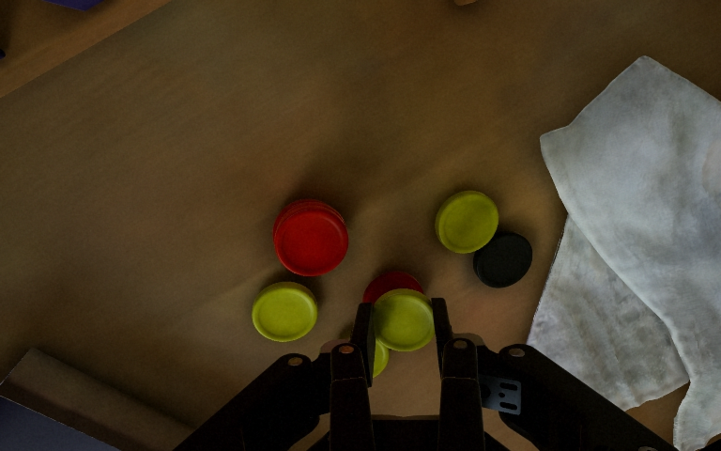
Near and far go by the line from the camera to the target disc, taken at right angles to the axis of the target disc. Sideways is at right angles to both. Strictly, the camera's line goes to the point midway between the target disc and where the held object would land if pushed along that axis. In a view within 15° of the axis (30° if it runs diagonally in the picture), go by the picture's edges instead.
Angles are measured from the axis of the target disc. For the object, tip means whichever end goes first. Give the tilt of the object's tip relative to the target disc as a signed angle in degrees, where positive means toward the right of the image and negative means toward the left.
+13°
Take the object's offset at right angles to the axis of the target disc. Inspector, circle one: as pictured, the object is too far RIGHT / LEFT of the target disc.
Right
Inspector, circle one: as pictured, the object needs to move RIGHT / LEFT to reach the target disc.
Left
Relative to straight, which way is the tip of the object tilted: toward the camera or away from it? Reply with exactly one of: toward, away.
away
